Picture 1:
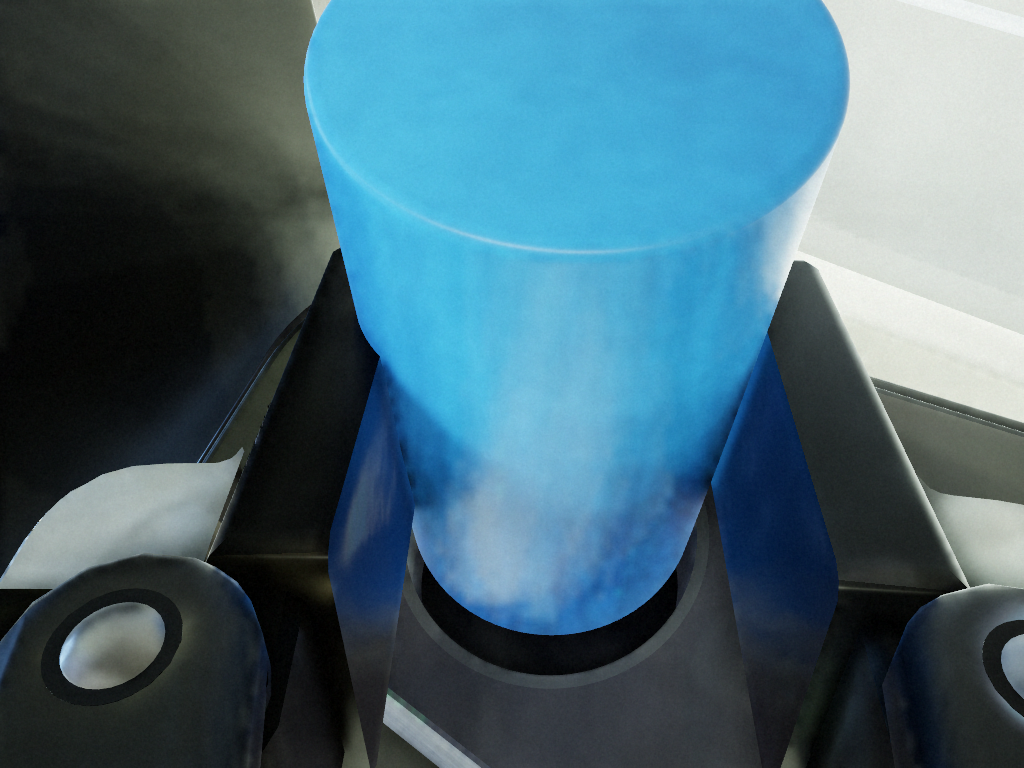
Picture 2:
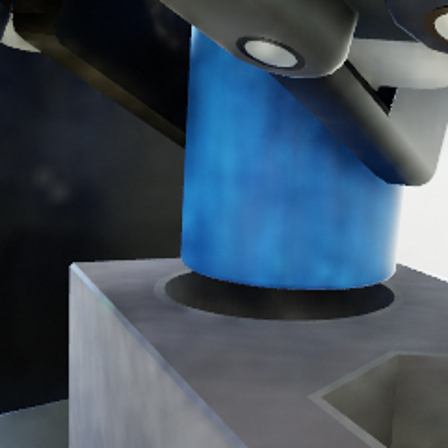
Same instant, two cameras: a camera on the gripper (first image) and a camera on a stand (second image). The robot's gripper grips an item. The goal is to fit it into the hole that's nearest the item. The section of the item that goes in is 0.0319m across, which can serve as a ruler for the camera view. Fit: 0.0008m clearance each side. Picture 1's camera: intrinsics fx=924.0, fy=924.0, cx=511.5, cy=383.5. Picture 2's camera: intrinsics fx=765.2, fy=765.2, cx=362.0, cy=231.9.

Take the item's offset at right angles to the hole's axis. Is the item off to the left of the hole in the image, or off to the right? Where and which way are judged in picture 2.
It's off to the right.
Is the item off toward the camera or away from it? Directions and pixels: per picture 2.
away
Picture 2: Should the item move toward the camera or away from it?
toward
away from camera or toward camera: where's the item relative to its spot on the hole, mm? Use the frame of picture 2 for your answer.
away from camera, 1.8 mm
